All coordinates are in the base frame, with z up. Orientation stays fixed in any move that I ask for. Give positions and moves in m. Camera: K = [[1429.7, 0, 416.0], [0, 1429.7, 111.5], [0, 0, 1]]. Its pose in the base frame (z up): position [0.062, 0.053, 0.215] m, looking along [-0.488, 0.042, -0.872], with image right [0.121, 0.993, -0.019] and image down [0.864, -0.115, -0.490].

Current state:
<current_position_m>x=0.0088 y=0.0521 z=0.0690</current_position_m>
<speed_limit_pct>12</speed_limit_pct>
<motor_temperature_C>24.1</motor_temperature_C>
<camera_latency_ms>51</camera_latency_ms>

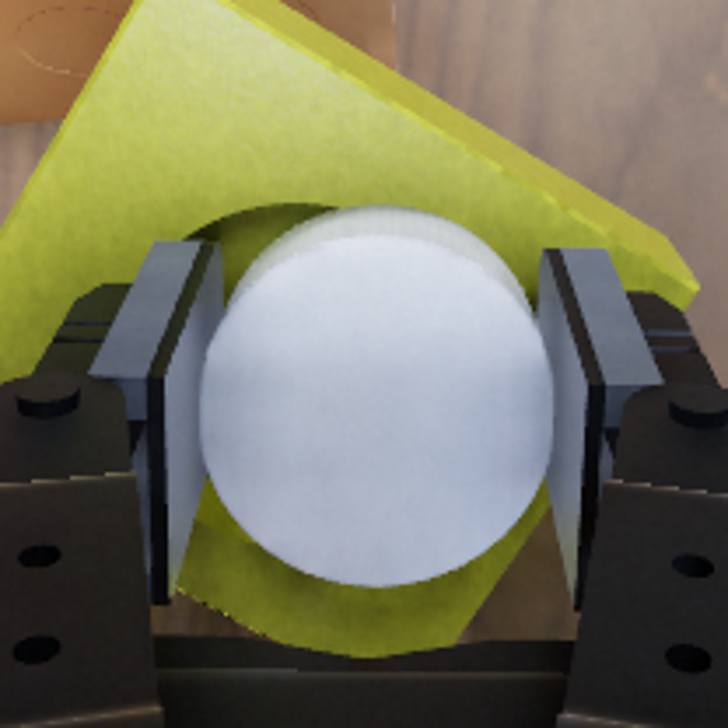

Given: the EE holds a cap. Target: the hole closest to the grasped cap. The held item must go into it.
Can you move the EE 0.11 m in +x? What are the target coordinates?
x=0.1188 y=0.0521 z=0.0690
